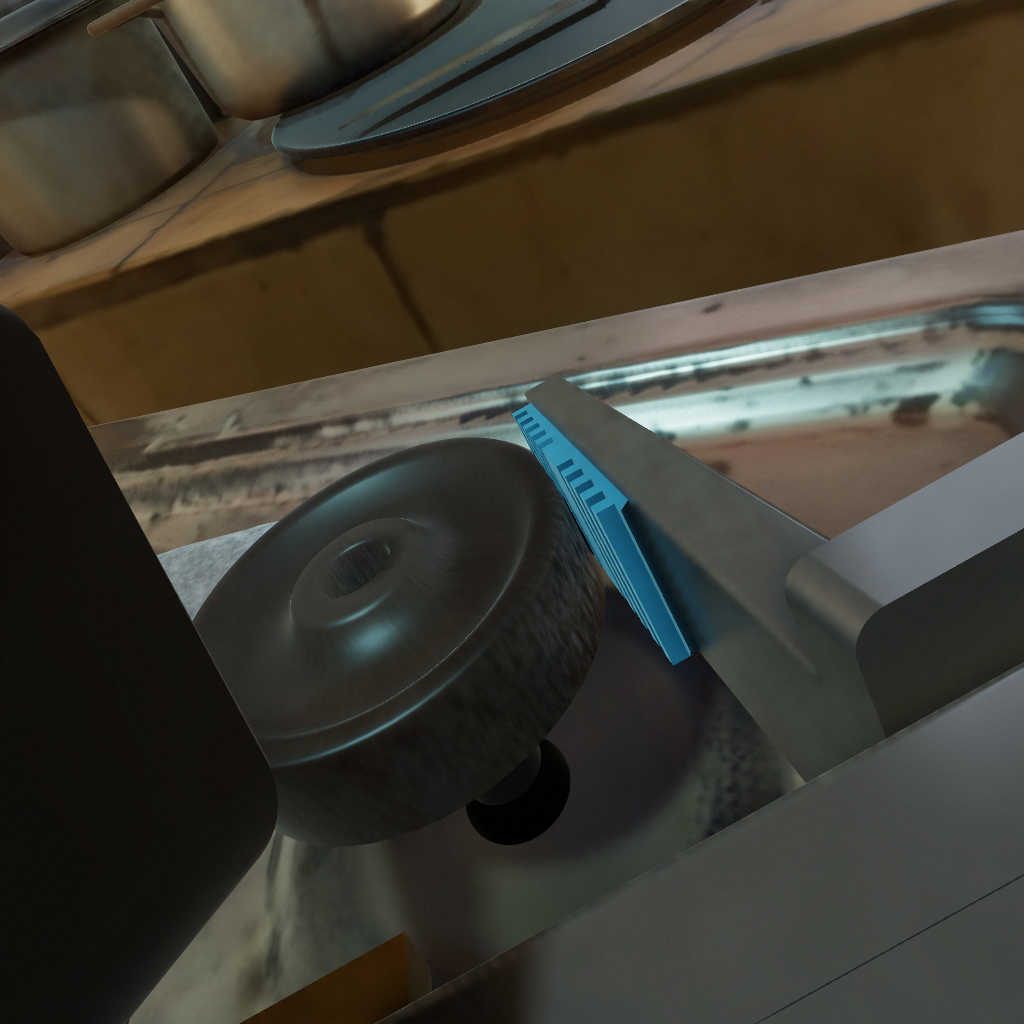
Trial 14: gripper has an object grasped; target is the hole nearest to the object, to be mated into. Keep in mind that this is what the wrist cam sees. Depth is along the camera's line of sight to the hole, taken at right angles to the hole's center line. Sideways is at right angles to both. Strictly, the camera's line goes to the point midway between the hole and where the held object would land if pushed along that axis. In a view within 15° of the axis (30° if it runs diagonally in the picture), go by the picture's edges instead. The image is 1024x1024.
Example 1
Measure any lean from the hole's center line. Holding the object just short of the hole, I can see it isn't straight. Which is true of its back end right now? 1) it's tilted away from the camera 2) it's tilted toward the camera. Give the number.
1
